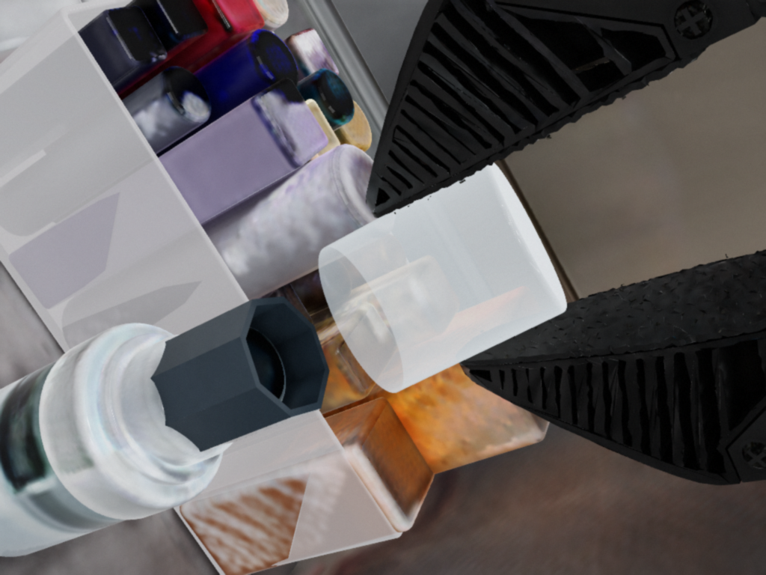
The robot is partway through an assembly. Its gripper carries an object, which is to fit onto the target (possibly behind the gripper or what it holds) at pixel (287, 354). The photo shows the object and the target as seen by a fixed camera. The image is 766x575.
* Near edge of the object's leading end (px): (337, 327)

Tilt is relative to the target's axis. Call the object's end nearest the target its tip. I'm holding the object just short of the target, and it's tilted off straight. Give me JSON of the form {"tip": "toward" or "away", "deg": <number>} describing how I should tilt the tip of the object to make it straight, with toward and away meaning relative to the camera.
{"tip": "away", "deg": 14}

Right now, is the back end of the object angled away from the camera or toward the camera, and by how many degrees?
Away from the camera, 14 degrees
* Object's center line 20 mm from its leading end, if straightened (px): (448, 281)
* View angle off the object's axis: 73°
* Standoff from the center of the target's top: 17 mm

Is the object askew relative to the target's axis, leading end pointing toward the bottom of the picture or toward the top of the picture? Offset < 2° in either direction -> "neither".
Down

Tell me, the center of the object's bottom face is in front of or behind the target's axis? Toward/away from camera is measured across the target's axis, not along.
Behind
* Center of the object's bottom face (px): (362, 318)
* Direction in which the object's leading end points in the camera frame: [-0.86, 0.44, 0.26]
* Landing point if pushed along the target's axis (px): (298, 346)

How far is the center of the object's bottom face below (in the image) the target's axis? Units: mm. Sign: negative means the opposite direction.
-1

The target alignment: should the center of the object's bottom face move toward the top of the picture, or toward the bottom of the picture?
Down
